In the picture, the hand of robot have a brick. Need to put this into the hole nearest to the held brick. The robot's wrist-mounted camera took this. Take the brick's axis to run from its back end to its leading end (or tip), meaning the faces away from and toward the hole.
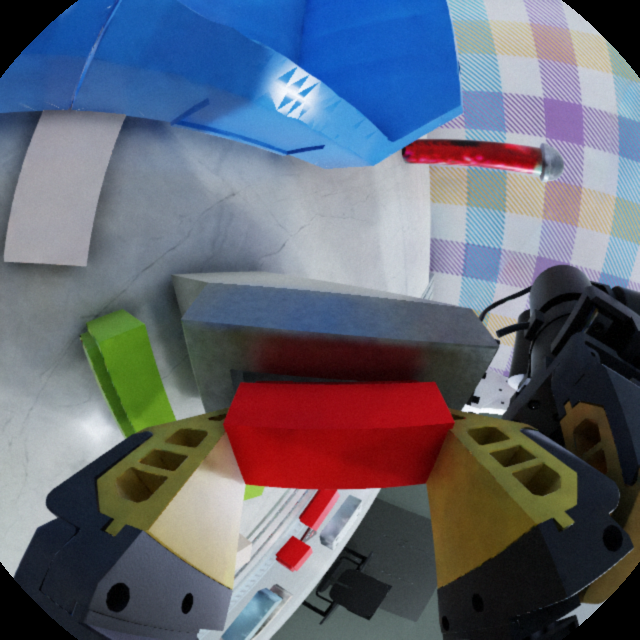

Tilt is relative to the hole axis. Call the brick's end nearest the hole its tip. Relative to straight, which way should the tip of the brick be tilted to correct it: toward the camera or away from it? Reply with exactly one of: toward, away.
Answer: toward
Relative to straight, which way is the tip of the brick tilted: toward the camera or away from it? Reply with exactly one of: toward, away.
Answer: away
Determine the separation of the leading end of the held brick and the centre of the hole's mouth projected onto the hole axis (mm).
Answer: 4.0 mm
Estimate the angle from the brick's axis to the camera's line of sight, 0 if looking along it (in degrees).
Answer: 43 deg
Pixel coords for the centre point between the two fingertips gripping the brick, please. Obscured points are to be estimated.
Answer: (336, 420)
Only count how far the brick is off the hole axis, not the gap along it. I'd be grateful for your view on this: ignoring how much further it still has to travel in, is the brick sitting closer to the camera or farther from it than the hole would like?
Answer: closer
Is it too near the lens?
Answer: Yes
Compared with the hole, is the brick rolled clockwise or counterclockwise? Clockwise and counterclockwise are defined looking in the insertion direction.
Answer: counterclockwise
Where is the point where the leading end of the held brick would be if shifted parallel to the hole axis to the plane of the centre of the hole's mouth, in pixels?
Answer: (337, 401)
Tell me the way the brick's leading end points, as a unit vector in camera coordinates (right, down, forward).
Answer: [0.03, -0.42, 0.91]
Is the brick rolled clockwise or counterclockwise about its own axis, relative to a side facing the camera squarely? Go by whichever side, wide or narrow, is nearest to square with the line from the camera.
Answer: clockwise
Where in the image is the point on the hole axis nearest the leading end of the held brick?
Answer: (318, 415)
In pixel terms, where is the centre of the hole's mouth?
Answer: (318, 407)
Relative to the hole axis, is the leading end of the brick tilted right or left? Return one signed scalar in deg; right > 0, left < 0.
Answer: 1
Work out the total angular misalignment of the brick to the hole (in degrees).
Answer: 9 deg
